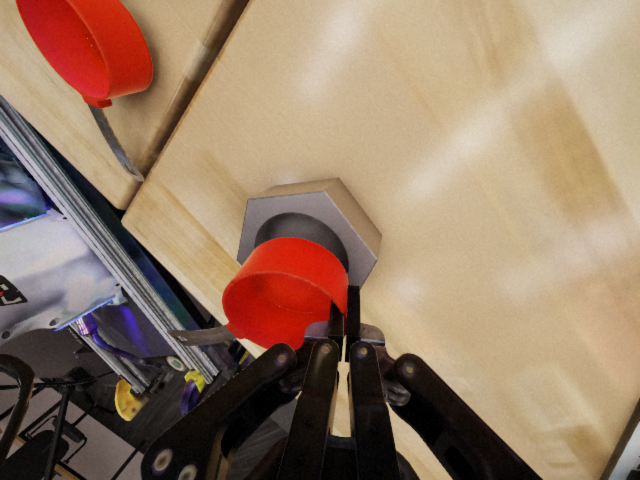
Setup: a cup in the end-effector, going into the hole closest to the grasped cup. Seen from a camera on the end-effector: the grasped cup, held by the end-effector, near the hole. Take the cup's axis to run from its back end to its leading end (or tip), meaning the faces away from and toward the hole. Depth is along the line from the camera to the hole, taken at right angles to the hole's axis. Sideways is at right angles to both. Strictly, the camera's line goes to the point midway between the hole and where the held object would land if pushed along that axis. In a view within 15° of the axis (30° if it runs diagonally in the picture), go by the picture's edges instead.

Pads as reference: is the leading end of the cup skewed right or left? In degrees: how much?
3 deg right
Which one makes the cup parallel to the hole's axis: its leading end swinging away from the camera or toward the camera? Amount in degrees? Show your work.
Leading end at (297, 277)
30 mm back along its center line: (285, 312)
If it were straight, that would be at (278, 306)
The difference has a component of 1.6 px away from the camera
At about 1.16 px/mm, that's 1.6 / 1.16 = 1.4 mm
Its back end leans asin(1.4 / 30) = 3° that way, so its leading end points toward the camera
Answer: 3 deg away
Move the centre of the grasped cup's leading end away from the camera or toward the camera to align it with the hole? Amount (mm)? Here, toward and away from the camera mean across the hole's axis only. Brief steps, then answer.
Leading end at (297, 277), hole at (299, 260)
Gap along the axis ≈ 11.0 mm
Pushed straight in, it lands at (303, 269)
Its miss has a component of 5.1 px away from the camera
Scale that way ≈ 1.08 px/mm
Offset = 5.1 / 1.08 = 4.7 mm
Answer: 4.7 mm toward
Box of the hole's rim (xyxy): [254, 212, 348, 300]
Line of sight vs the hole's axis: 38 deg
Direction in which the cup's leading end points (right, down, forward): [0.16, -0.56, 0.81]
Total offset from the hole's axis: 7.8 mm
